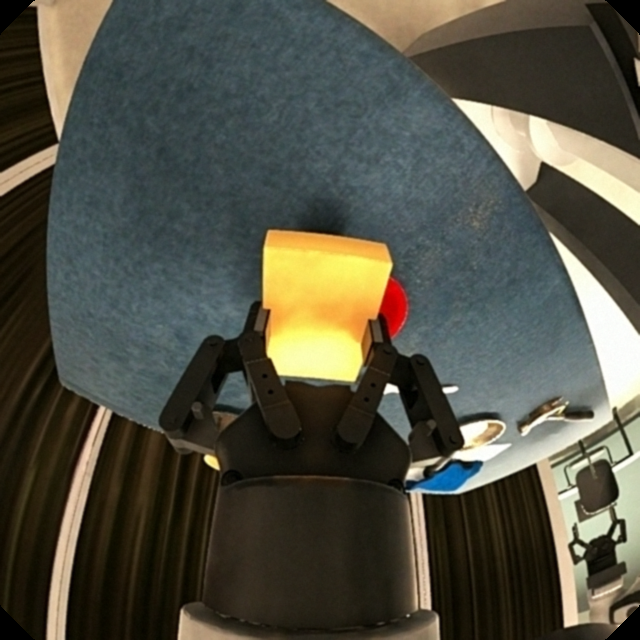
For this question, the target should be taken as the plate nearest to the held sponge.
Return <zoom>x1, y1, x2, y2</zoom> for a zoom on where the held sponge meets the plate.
<zoom>170, 90, 460, 380</zoom>
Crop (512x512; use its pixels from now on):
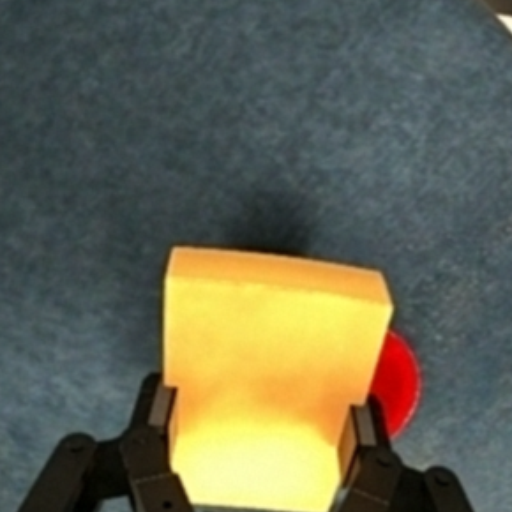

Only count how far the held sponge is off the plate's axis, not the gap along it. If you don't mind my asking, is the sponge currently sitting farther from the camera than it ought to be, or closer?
closer

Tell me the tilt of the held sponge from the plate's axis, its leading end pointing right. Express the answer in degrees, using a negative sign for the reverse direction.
+0.1

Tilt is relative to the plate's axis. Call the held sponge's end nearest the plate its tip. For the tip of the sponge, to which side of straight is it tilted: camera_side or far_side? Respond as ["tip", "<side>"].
["tip", "far_side"]

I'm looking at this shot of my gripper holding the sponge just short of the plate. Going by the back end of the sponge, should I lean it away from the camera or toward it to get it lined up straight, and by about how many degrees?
Away from the camera, 3.5°

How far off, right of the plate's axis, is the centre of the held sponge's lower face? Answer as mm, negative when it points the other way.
-20.6

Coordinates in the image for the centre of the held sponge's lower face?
(262, 378)

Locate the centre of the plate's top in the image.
(313, 398)

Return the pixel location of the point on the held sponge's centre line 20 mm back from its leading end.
(261, 412)

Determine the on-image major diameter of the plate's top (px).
213 px

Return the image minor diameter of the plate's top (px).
157 px

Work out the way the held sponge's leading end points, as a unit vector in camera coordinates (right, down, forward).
[0.02, -0.65, 0.76]

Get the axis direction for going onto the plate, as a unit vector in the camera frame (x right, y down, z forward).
[0.01, -0.70, 0.72]

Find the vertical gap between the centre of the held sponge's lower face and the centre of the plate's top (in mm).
21.7 mm

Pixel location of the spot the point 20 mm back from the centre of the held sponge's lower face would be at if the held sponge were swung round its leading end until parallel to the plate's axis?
(262, 415)

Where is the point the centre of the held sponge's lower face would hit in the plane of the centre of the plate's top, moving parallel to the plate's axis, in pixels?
(263, 343)
